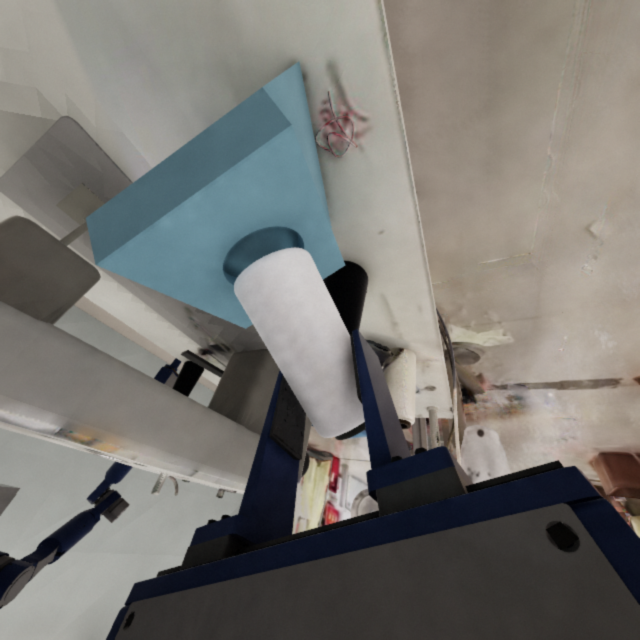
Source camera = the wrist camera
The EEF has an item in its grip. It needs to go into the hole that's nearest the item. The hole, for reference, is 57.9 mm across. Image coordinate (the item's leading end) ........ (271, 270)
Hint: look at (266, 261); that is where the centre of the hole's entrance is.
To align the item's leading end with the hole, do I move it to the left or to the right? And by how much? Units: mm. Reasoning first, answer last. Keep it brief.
Leading end at (271, 270), hole at (266, 261)
Gap along the axis ≈ 8.4 mm
Pushed straight in, it lands at (266, 261)
Its miss has a component of 0.1 px to the right
Scale that way ≈ 1.47 px/mm
Offset = 0.1 / 1.47 = 0.1 mm
Answer: left, 0.1 mm

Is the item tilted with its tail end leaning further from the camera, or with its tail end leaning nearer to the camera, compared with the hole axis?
further
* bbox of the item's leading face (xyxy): [233, 245, 305, 291]
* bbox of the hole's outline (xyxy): [222, 226, 304, 288]
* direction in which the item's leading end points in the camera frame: [-0.48, -0.87, 0.13]
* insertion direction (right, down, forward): [-0.46, -0.81, 0.36]
